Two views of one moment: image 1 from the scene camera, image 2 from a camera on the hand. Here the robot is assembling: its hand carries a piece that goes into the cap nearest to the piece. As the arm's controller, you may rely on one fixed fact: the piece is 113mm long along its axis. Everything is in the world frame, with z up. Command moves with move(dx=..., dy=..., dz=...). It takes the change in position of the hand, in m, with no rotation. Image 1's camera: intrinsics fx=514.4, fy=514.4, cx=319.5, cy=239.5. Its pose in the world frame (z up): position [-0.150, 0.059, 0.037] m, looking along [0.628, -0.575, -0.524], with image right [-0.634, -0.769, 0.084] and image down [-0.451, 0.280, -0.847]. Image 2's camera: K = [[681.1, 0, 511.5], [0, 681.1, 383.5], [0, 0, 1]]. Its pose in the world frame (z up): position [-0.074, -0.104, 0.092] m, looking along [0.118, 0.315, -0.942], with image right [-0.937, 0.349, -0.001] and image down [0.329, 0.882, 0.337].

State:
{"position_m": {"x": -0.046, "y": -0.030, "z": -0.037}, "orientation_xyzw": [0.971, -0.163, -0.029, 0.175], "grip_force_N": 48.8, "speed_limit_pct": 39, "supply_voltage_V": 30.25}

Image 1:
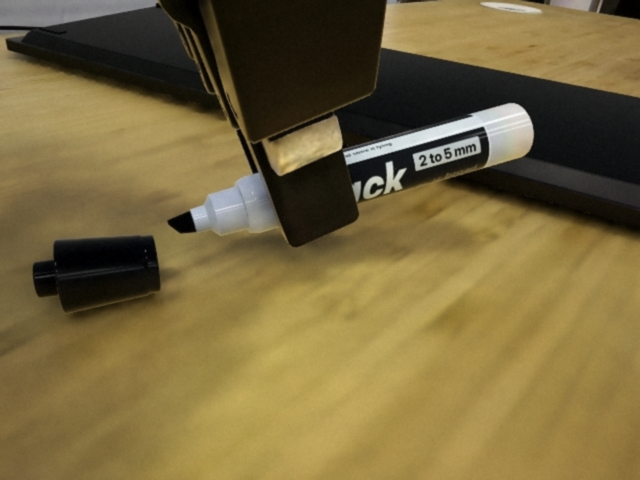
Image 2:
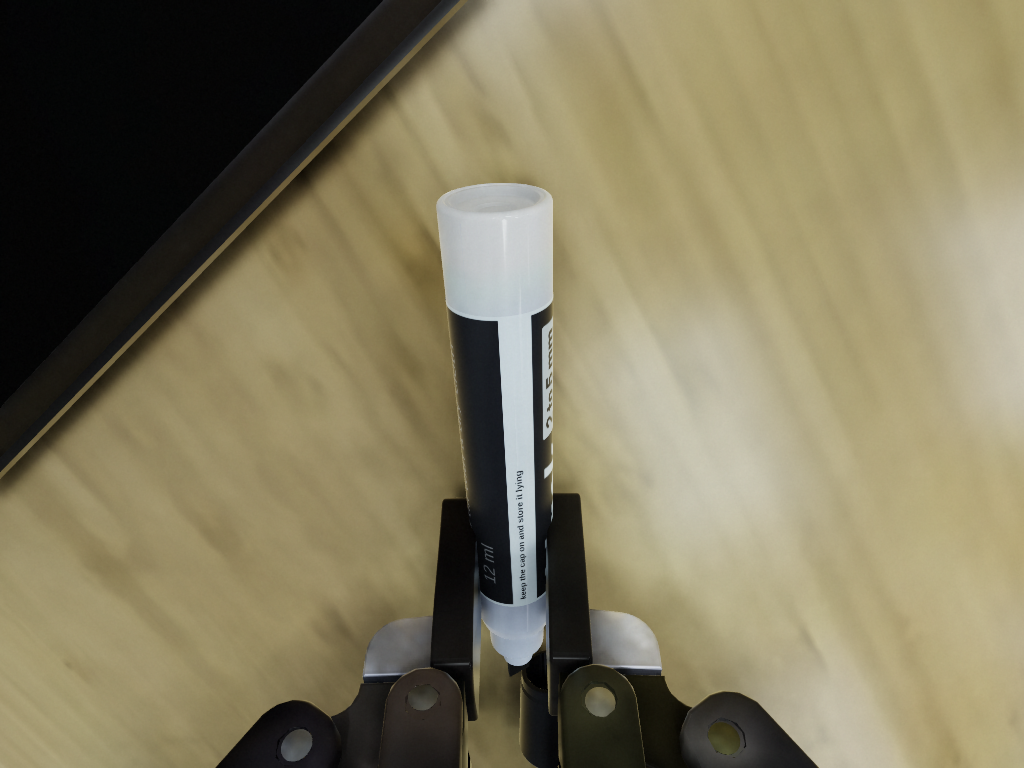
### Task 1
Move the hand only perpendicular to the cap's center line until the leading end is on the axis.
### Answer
move(dx=-0.009, dy=0.003, dz=-0.005)
